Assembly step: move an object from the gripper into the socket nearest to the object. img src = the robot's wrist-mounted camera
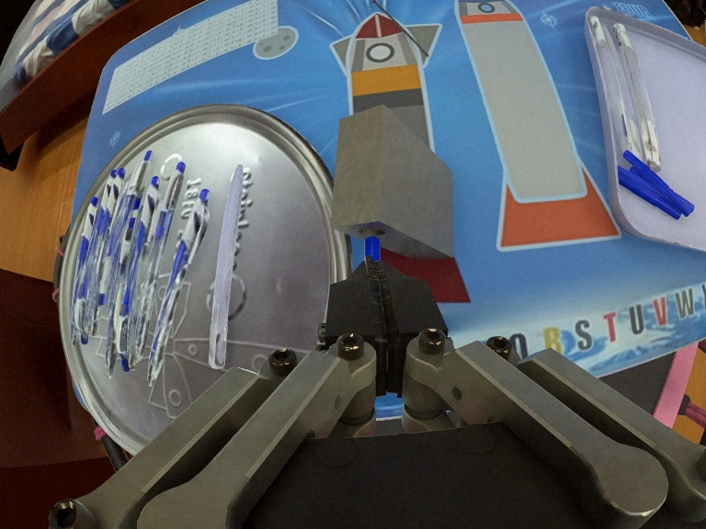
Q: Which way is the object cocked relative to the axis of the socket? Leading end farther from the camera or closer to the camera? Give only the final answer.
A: Farther
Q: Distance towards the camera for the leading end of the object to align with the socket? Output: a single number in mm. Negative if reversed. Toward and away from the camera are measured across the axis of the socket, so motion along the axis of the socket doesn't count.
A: +2.2
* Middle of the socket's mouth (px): (371,232)
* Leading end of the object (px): (372,238)
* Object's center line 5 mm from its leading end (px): (372,249)
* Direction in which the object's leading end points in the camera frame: [0.01, -0.94, 0.33]
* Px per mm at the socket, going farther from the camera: 0.7
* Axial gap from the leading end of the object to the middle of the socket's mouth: 1.8 mm
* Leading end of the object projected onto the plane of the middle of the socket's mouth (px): (372,233)
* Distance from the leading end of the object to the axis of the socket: 2.2 mm
